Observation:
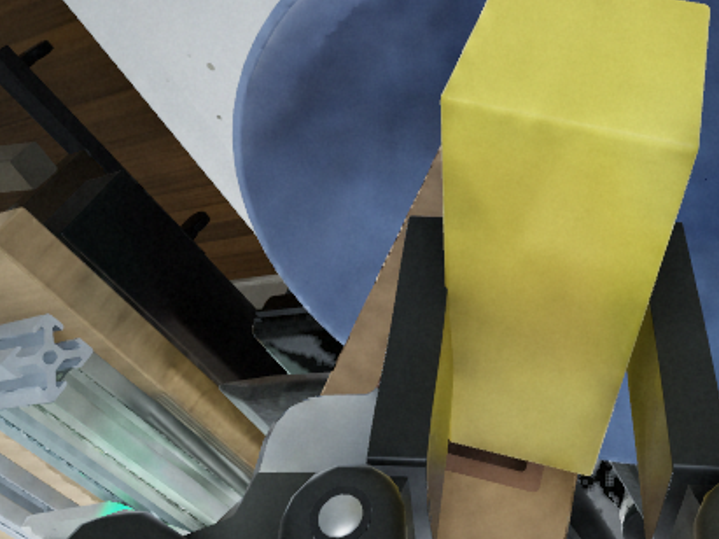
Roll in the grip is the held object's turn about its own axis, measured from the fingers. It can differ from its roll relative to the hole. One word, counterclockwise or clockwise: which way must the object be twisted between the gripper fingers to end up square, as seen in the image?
counterclockwise

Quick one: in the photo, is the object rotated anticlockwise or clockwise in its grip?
It's rotated clockwise in its grip.

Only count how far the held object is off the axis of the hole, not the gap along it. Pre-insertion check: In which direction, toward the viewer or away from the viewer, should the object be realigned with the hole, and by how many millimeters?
Away from the viewer, 1.2 mm

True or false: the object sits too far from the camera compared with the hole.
False

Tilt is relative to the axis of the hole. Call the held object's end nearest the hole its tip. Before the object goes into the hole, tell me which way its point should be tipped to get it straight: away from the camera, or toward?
Toward

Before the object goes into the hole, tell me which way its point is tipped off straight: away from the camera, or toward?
Away

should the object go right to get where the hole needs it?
no

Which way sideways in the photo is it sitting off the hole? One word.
right
